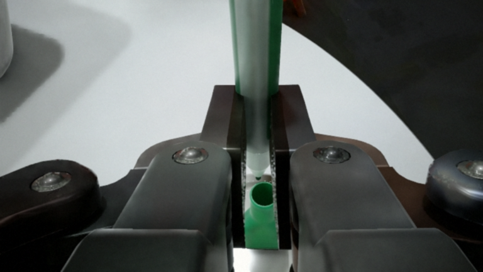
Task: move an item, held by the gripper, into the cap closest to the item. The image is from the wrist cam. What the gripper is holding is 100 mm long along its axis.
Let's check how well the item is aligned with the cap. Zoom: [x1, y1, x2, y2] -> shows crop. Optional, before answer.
[190, 110, 320, 240]
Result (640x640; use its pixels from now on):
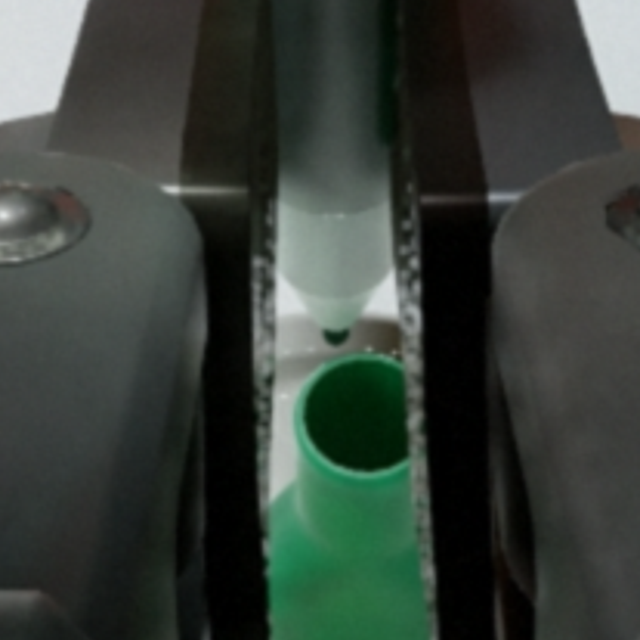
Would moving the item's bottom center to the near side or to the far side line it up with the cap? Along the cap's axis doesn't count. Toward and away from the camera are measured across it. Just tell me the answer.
far side
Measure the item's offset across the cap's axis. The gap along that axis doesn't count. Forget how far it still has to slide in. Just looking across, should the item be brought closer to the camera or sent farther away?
farther away
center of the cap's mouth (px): (365, 414)
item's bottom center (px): (335, 348)
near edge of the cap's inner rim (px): (365, 472)
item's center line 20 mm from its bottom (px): (333, 188)
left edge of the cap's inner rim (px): (302, 413)
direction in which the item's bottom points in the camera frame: [0.04, 0.57, 0.82]
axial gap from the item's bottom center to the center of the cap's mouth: 14 mm
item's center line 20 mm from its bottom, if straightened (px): (335, 185)
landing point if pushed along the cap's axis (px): (336, 440)
